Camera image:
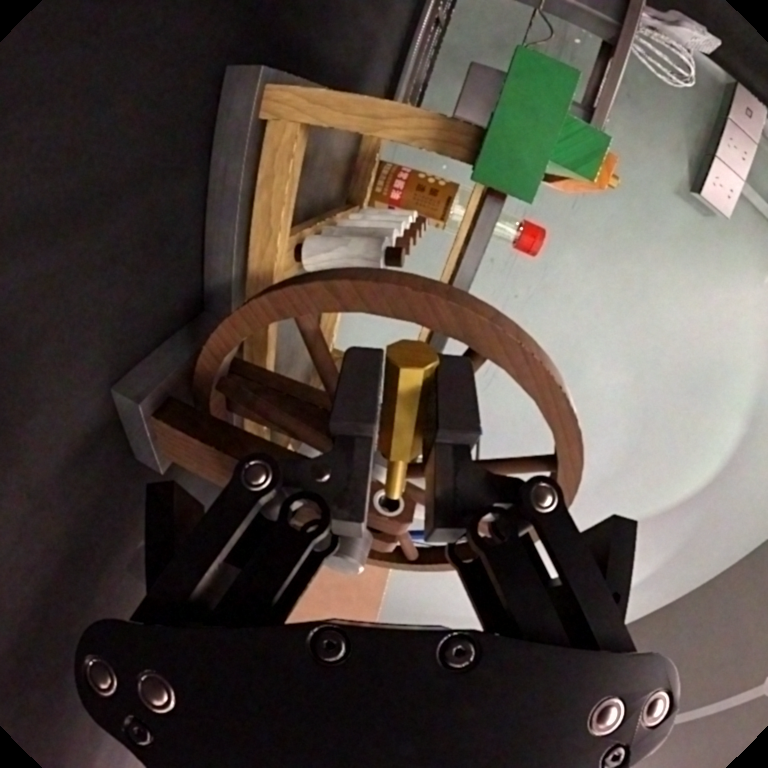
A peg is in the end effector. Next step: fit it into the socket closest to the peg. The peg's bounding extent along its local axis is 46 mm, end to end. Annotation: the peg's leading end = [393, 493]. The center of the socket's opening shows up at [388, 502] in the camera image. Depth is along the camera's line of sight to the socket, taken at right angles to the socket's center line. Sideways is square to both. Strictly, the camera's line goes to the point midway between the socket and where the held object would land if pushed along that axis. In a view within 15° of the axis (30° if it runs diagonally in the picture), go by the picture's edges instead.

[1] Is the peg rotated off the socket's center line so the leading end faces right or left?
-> Right
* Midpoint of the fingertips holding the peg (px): [405, 376]
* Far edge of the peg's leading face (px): [396, 486]
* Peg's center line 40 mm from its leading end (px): [409, 377]
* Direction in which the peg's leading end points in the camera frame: [-0.06, 0.78, 0.62]
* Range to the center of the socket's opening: 10.3 cm
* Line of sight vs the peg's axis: 34 degrees
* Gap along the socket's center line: 5.1 mm
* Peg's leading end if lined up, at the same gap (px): [393, 493]
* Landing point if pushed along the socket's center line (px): [388, 502]
